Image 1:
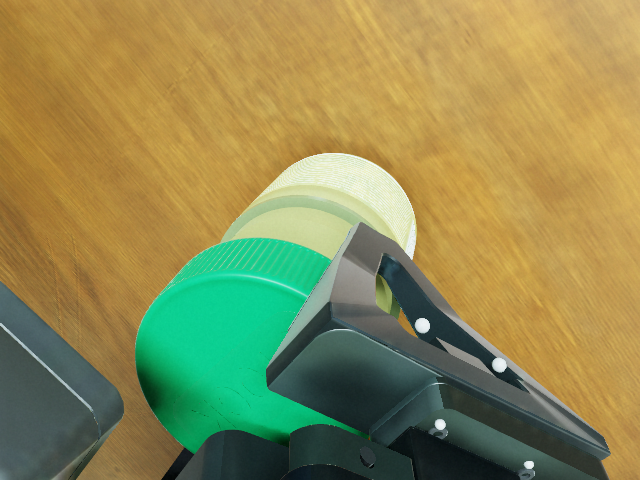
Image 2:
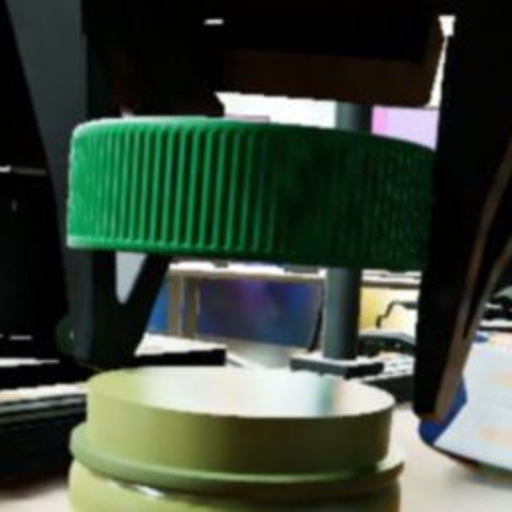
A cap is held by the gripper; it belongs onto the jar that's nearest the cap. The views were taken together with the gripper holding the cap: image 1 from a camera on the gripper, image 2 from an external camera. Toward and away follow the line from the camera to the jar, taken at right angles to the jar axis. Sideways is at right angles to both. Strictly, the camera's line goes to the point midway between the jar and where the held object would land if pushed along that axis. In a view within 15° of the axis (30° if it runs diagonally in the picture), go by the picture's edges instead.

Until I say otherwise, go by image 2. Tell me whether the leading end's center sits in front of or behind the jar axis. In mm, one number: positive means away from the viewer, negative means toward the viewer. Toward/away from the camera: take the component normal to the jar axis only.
-0.4

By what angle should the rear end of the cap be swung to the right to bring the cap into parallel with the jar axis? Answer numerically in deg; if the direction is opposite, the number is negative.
-1

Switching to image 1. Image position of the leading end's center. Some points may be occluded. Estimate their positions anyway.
(273, 344)

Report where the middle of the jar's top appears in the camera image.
(296, 304)

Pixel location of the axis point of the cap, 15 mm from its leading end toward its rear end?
(256, 375)

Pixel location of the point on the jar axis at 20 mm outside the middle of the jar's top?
(278, 336)

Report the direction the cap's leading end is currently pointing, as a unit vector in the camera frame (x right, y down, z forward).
[0.22, -0.40, 0.89]

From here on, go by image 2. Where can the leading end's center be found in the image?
(248, 259)

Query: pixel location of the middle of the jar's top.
(240, 388)

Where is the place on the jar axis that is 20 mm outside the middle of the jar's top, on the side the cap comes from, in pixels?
(247, 281)

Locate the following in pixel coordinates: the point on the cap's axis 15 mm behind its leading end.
(255, 173)

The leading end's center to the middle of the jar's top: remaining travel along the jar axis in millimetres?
24.0 mm

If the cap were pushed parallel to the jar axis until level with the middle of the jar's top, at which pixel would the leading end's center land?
(240, 388)

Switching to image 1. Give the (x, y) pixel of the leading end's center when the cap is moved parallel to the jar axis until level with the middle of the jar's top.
(295, 303)
